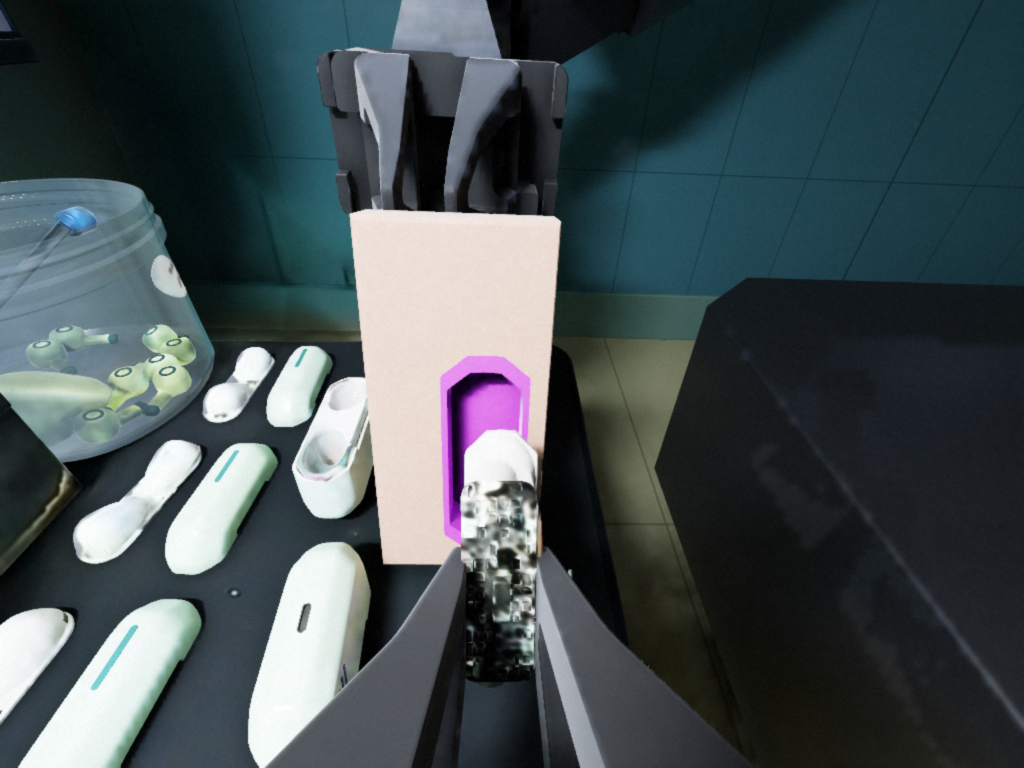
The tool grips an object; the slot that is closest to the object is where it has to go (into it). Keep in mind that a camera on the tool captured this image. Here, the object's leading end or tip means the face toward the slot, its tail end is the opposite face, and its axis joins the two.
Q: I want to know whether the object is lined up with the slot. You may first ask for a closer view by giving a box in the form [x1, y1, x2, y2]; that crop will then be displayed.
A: [220, 210, 720, 710]
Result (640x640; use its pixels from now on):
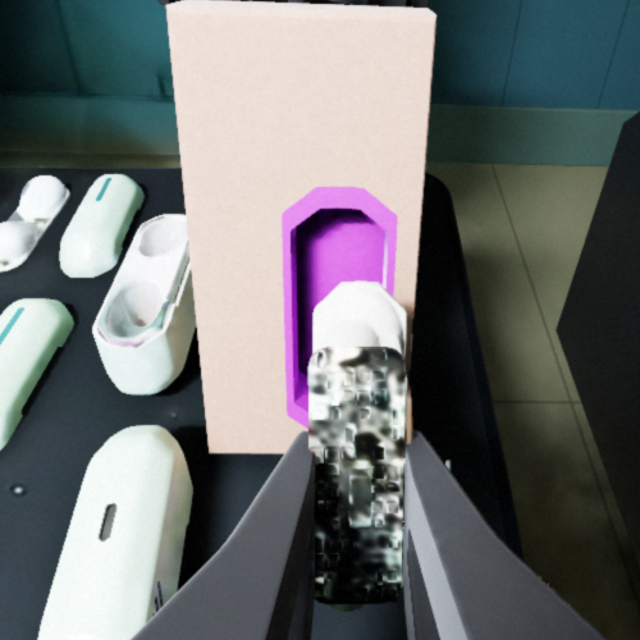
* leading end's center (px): [358, 420]
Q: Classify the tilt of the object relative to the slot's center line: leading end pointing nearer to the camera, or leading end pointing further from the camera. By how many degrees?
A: further, 16°
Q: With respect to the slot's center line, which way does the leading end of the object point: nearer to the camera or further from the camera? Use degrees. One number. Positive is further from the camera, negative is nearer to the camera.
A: 16
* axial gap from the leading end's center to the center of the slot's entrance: 33 mm
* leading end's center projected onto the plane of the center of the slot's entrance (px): [358, 324]
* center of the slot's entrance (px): [338, 323]
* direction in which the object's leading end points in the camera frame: [-0.04, -0.14, 0.99]
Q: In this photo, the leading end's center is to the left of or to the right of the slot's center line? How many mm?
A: right, 5 mm
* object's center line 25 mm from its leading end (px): [360, 497]
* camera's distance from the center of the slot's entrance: 15.0 cm
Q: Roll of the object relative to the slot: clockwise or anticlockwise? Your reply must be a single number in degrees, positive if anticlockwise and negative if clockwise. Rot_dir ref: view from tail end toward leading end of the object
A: 1
